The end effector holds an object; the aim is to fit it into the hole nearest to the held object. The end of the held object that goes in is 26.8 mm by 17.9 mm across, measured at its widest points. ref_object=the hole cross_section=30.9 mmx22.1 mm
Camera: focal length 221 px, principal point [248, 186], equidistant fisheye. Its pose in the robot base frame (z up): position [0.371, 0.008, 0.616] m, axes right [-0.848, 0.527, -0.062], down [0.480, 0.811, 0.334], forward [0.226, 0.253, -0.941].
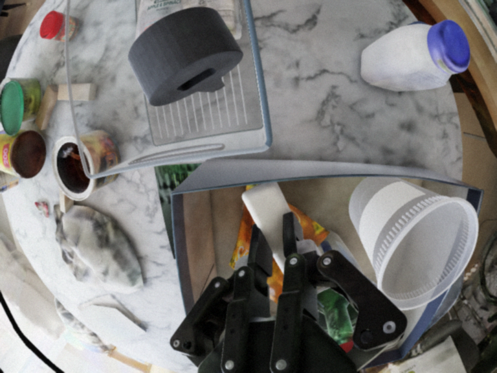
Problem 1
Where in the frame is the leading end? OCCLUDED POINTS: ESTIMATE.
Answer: [257, 186]

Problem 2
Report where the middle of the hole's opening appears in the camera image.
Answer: [197, 79]

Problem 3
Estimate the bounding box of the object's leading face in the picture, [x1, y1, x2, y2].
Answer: [240, 177, 275, 196]

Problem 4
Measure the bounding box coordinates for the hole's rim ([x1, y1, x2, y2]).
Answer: [175, 66, 217, 91]

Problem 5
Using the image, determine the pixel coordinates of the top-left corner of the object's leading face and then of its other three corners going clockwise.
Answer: [240, 192], [269, 177], [275, 179], [243, 196]

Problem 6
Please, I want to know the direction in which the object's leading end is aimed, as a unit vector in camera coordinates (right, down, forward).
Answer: [-0.45, -0.87, -0.20]

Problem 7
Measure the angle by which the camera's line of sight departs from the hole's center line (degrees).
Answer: 75

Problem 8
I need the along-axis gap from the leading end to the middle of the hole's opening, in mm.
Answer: 90.2

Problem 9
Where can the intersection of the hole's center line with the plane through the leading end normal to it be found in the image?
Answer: [252, 181]

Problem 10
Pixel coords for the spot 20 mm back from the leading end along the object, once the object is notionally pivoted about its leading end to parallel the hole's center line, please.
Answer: [269, 209]

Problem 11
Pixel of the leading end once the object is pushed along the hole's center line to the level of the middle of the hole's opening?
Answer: [195, 72]

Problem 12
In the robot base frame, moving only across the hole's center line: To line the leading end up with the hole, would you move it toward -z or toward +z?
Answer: -z

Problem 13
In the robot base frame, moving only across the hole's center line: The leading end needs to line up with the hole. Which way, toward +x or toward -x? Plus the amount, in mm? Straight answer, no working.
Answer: 4.6 mm +x

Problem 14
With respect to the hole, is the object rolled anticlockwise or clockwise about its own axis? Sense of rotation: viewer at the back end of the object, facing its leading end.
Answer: clockwise

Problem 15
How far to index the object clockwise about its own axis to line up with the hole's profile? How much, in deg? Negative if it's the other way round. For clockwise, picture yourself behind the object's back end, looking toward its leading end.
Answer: -17

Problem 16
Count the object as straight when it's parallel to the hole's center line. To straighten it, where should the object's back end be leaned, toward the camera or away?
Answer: It should be leaned away from the camera.

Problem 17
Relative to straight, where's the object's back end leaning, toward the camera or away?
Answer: It's leaning toward the camera.

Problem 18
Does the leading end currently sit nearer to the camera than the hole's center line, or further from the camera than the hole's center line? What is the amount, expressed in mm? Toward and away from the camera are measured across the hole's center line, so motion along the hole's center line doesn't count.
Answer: Unclear from this view: probably between 21.0 mm nearer and 8.0 mm nearer. I'd look again from closer, or from another side.

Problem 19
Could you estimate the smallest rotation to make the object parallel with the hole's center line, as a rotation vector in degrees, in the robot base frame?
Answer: [-4, 0, 0]

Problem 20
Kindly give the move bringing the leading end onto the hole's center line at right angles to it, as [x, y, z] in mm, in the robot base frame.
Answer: [4.6, -0.3, -18.2]

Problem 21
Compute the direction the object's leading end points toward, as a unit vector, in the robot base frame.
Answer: [-0.08, -0.99, -0.07]

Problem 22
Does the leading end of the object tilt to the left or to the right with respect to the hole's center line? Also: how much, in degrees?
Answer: 1 deg right

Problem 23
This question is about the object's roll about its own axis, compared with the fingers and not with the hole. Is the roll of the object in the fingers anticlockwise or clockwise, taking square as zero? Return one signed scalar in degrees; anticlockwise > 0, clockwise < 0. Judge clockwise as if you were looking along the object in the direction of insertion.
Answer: -28
